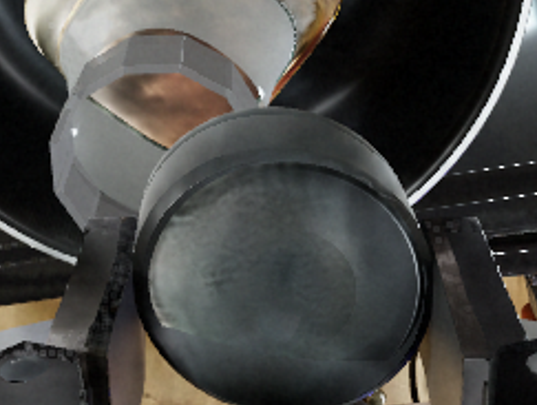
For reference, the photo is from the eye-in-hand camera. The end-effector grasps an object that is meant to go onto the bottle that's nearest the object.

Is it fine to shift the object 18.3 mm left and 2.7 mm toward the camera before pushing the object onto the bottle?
No. Tilt the object's rear end 4 degrees away from the camera, pivoting on its leading end. Then make that move, and push it straight on.
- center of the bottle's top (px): (156, 166)
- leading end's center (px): (275, 233)
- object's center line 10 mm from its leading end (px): (278, 262)
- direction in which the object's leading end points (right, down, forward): [0.04, -0.36, 0.93]
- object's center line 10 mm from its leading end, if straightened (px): (279, 267)
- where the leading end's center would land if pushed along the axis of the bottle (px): (270, 183)
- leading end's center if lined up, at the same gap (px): (149, 215)
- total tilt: 4 degrees
